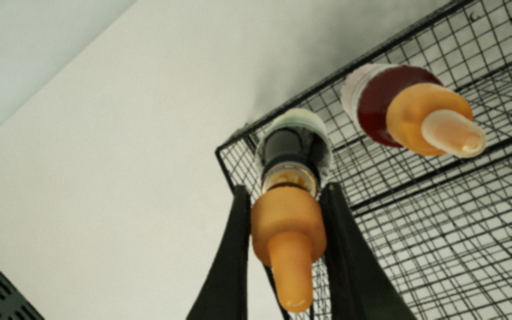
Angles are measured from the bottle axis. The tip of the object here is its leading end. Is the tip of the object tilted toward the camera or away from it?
toward
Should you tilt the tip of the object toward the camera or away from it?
away
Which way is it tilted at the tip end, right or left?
left
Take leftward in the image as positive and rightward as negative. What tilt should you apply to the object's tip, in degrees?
-9.5°
